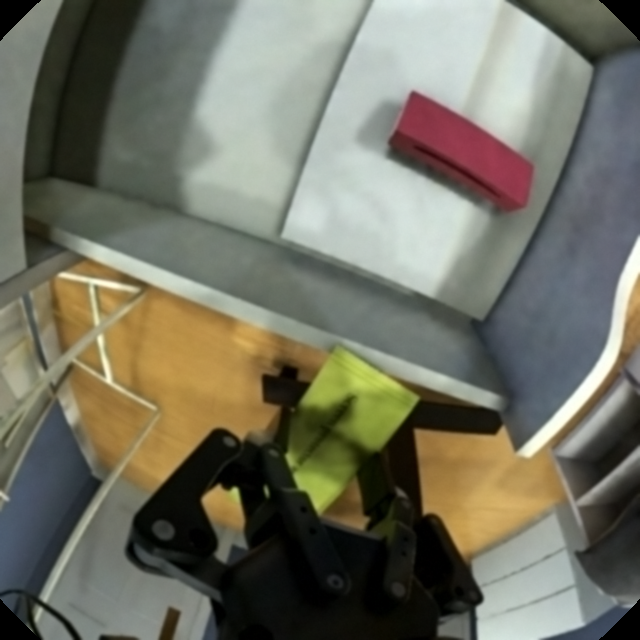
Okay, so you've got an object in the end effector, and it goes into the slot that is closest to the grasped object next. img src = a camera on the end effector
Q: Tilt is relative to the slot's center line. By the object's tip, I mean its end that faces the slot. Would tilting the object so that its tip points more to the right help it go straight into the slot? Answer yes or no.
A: no
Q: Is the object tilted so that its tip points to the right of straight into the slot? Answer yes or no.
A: yes
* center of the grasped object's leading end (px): (382, 372)
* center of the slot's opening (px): (460, 170)
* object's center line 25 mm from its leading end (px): (355, 408)
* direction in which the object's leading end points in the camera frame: [0.55, -0.83, -0.14]
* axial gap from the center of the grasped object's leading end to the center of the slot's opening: 125 mm
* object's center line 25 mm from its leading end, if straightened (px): (362, 412)
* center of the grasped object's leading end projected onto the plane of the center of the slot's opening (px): (459, 169)
